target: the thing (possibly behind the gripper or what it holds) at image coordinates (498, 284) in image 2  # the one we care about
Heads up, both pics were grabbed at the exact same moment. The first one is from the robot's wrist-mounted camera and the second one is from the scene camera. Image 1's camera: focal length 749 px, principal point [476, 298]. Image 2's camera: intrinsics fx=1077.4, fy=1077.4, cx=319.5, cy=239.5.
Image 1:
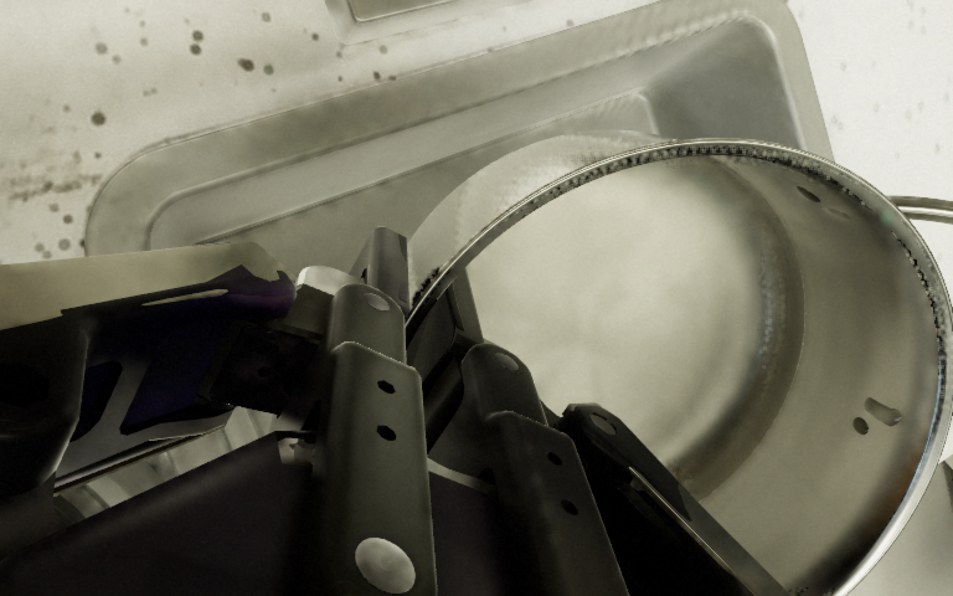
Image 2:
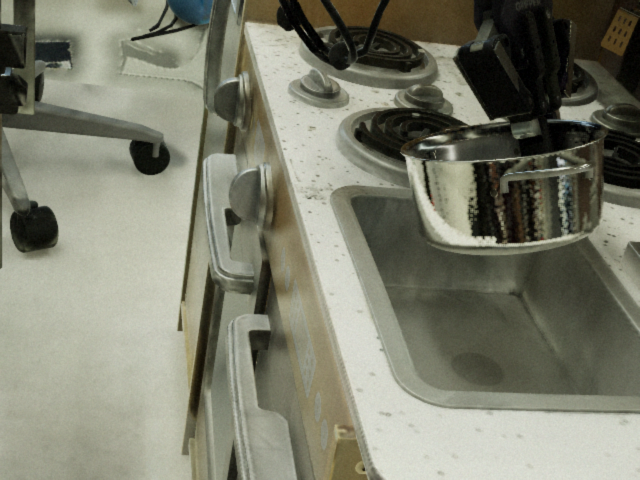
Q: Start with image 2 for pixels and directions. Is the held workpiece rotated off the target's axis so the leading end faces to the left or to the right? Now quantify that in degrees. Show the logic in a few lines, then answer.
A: Leading end at [509, 233]
50 mm back along its center line: [503, 158]
If it were straight, that would be at [529, 164]
The difference has a component of 27.0 px to the left
At about 1.6 px/mm, that's 27.0 / 1.6 = 16.9 mm
Its back end leans asin(16.9 / 50) = 20° that way, so its leading end points to the right
Final answer: right, 20°

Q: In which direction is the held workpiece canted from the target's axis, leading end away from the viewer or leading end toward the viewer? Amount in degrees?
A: toward, 10°

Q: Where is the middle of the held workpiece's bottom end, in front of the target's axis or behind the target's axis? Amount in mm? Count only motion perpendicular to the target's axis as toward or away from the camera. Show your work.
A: Image 2: leading end at [509, 233], target at [498, 284]
Image 1: leading end at [580, 338], target at [581, 329]
Let g be the gap along the axis, d the offset away from image 2's camera, and s the offset to the right in image 2
s ≈ -1.6 mm
In image 2 it looks 33.6 mm out along the axis: 0.88 g + 0.48 d = 33.6
In image 1 it looks -0.1 mm out along the axis: 0.51 g - 0.86 d - 0.04 s = -0.1
Solving: g = 28.8 mm, d = 17.3 mm
Final answer: behind, 17.3 mm
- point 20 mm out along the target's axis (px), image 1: [616, 333]
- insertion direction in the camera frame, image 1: [-0.39, -0.02, 0.92]
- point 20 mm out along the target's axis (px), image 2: [505, 257]
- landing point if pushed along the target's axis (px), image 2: [499, 271]
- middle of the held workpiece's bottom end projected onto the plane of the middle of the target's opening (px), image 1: [534, 331]

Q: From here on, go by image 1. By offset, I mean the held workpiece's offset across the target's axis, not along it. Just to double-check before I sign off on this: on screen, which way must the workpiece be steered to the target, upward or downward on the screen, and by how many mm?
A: Upward, 2.6 mm

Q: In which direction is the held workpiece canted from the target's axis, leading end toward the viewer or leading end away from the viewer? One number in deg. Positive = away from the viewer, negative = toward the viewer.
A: 9
